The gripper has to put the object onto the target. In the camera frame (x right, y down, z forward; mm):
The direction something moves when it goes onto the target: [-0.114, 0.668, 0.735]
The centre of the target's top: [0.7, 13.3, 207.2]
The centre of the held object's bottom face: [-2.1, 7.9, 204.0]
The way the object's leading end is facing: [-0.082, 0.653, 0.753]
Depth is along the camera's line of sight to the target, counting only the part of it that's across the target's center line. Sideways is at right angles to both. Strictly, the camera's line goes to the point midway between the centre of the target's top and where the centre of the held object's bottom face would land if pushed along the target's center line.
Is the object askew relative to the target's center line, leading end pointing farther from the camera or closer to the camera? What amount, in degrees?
Farther, 2 degrees
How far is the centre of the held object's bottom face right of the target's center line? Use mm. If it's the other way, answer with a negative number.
-3.7
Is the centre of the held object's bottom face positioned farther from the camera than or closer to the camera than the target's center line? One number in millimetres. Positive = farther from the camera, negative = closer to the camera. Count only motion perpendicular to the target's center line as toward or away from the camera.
+1.4
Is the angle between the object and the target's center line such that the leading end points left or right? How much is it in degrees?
Right, 2 degrees
